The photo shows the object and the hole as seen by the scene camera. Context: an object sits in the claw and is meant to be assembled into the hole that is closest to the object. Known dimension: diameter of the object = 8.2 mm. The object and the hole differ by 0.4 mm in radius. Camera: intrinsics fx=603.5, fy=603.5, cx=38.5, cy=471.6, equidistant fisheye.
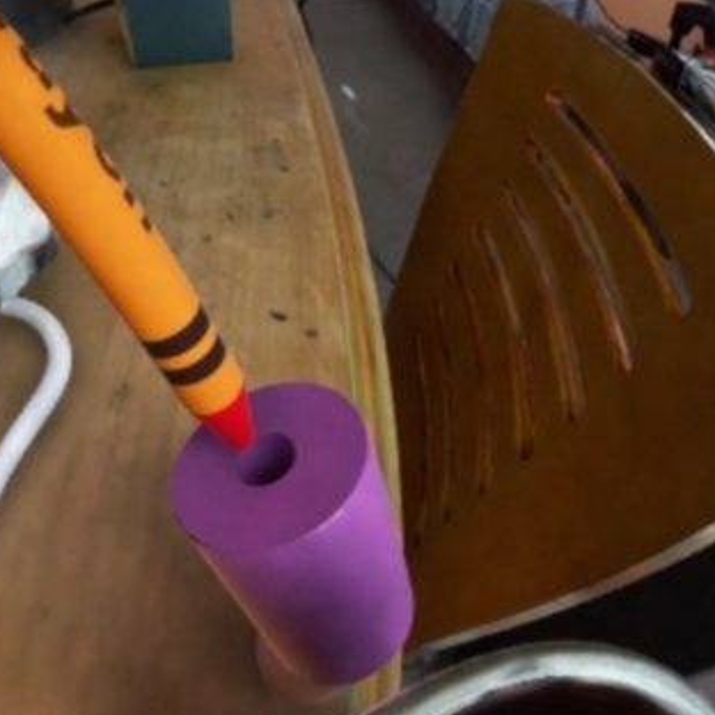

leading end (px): (244, 442)
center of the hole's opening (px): (264, 459)
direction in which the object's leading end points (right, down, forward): [0.58, 0.55, 0.60]
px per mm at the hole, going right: 7.4
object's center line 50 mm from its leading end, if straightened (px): (25, 109)
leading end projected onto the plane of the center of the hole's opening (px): (250, 453)

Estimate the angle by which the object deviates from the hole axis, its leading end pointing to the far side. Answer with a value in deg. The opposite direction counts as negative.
4

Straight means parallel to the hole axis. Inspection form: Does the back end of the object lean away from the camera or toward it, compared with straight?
The back end leans 4° toward the camera.

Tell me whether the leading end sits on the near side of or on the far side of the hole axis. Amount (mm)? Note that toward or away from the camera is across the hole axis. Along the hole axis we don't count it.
far side, 2.3 mm

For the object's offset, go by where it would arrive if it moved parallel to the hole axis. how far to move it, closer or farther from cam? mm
closer, 2.3 mm
